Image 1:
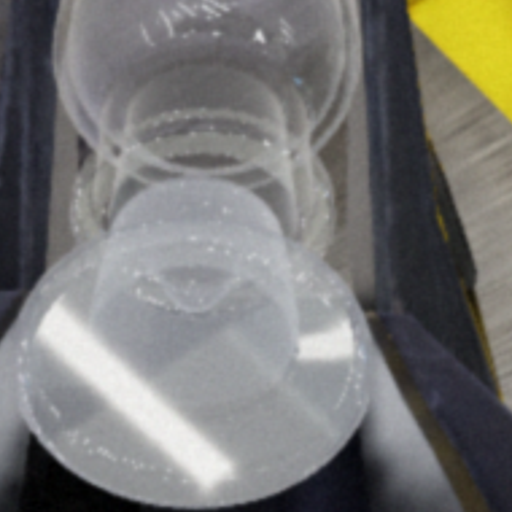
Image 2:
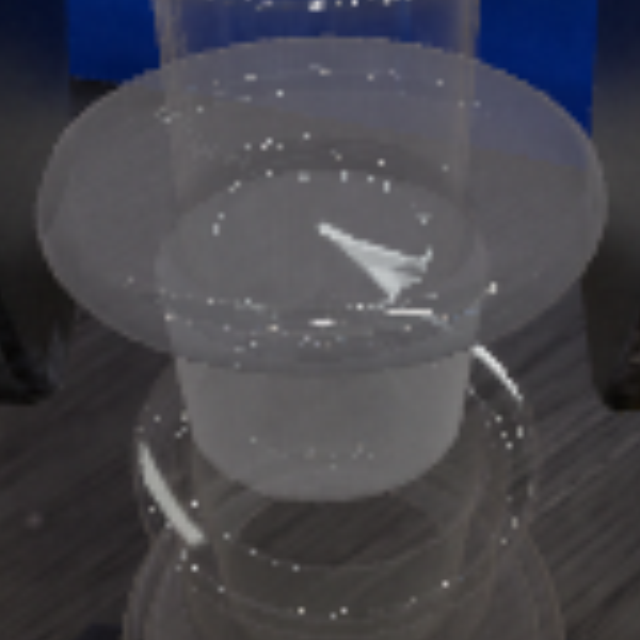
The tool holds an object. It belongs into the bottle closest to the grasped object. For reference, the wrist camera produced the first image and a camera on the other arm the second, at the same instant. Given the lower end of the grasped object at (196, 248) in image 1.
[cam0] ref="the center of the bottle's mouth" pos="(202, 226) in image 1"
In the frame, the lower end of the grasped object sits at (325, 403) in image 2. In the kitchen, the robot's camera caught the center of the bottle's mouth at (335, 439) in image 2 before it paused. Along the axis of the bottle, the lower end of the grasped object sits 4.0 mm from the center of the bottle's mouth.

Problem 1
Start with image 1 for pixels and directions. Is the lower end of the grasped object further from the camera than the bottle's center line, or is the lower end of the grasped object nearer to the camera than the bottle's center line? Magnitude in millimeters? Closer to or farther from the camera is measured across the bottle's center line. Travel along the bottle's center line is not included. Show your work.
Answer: Image 1: leading end at (196, 248), bottle at (202, 226)
Image 2: leading end at (325, 403), bottle at (335, 439)
Let g be the gap along the axis, d the offset away from image 1's camera, and s the offset to the right in image 1
s ≈ -0.7 mm
In image 1 it looks 2.6 mm out along the axis: 0.72 g + 0.69 d = 2.6
In image 2 it looks 2.8 mm out along the axis: 0.61 g - 0.79 d - 0.05 s = 2.8
Solving: g = 4.0 mm, d = -0.4 mm
Final answer: 0.4 mm nearer
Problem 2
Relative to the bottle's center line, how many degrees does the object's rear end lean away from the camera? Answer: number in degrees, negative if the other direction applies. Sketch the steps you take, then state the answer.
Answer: If it were straight, the object would be seen about 47° from end-on
It's seen about 38° from end-on
Its rear end leans 47 - 38 = 9° nearer to the camera, so its leading end points further from the camera
Final answer: -9
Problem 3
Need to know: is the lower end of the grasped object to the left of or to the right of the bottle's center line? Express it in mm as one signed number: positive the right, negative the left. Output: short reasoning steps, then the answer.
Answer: Leading end at (196, 248), bottle at (202, 226)
Gap along the axis ≈ 4.0 mm
Pushed straight in, it lands at (197, 224)
Its miss has a component of 5.8 px to the left
Scale that way ≈ 8.05 px/mm
Offset = 5.8 / 8.05 = 0.7 mm
Final answer: -0.7
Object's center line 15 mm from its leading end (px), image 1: (193, 333)
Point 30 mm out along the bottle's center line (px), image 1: (198, 438)
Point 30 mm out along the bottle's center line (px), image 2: (328, 146)
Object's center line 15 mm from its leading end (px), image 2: (321, 244)
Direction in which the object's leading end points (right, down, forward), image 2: [-0.03, 0.71, 0.70]
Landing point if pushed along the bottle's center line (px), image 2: (326, 435)
